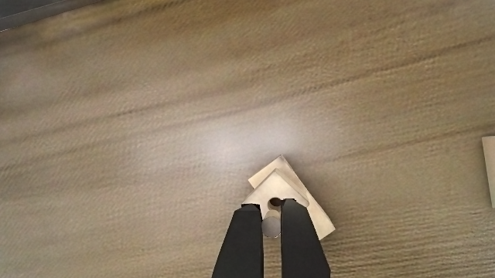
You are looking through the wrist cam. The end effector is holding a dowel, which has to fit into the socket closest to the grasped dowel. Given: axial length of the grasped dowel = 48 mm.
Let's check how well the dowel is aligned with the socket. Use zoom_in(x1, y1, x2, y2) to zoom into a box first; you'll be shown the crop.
zoom_in(210, 170, 310, 270)
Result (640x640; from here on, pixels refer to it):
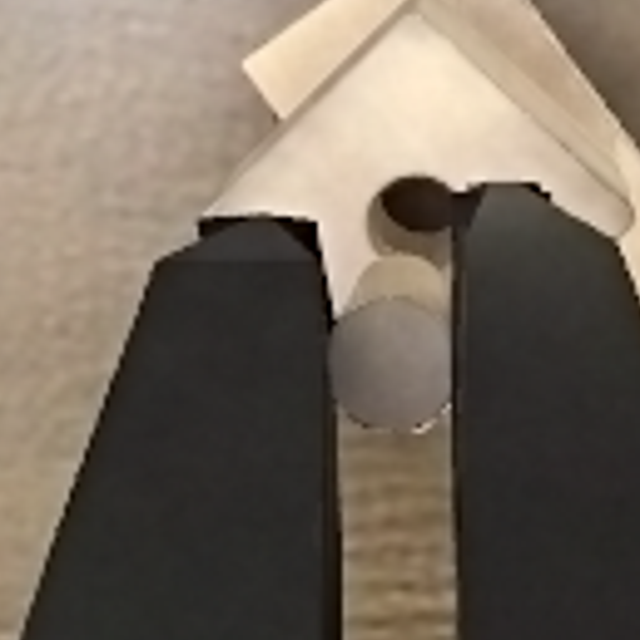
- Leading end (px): (401, 304)
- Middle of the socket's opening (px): (417, 225)
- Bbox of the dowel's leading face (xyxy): [351, 253, 451, 356]
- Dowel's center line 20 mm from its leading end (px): (397, 325)
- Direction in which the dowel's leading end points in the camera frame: [0.10, 0.17, 0.98]
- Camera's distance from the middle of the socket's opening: 19.1 cm
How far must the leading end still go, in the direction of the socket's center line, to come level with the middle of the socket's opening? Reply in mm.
Can't tell exactly from nearly end-on: probably 0 to 13 mm. A side view would settle it.
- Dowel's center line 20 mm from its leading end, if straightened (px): (391, 364)
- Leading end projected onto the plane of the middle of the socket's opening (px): (403, 293)
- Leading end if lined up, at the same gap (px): (415, 235)
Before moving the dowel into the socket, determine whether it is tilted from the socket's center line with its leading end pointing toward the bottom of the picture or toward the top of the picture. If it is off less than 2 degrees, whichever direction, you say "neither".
Down
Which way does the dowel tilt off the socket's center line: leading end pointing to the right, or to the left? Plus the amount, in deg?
1.5 degrees left
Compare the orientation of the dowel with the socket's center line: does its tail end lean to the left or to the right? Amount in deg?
1.5 degrees right
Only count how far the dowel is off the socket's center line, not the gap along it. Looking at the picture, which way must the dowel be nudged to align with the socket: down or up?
Up
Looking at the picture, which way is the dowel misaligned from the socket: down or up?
Down
